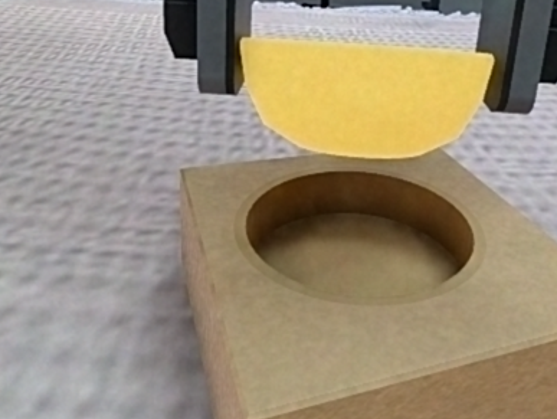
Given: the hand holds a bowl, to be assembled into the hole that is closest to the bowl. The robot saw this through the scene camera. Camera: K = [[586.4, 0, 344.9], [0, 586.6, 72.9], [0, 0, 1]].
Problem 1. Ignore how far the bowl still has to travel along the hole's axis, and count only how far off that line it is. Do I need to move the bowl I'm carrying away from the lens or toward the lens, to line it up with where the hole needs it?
I need to move it away from the lens.
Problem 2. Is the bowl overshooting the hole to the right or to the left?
left
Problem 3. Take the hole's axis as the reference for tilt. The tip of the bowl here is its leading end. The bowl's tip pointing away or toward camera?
toward
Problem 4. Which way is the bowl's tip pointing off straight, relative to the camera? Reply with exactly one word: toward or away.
toward
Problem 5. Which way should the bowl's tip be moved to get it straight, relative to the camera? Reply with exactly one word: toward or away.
away
